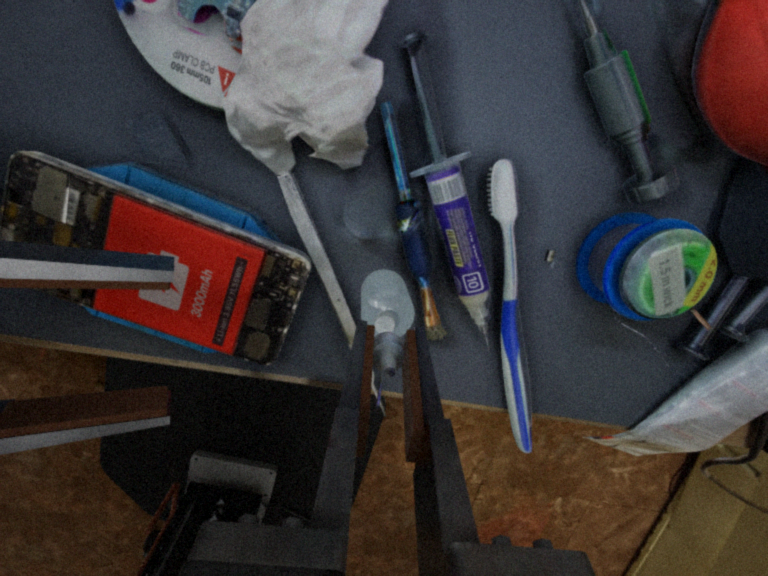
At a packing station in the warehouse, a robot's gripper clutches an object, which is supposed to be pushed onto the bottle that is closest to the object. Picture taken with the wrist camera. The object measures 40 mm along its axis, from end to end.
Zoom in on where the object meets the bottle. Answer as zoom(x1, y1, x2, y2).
zoom(310, 250, 450, 390)
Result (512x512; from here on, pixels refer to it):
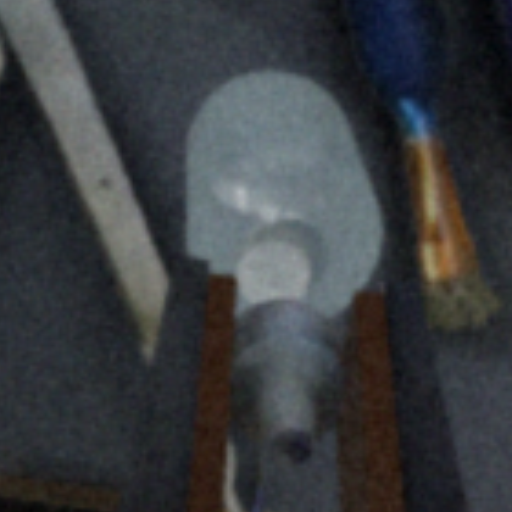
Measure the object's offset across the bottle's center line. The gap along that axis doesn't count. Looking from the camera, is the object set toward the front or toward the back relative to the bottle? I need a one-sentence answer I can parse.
It is set toward the front.
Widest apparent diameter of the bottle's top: 75 px
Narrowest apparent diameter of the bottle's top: 68 px
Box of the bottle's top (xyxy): [235, 241, 309, 309]
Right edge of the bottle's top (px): [310, 271]
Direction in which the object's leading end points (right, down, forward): [-0.03, -0.31, 0.95]
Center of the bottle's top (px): [272, 275]
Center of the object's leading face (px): [281, 352]
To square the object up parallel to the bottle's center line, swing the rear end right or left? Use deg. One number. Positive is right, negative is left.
1
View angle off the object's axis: 27°
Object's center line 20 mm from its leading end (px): [290, 448]
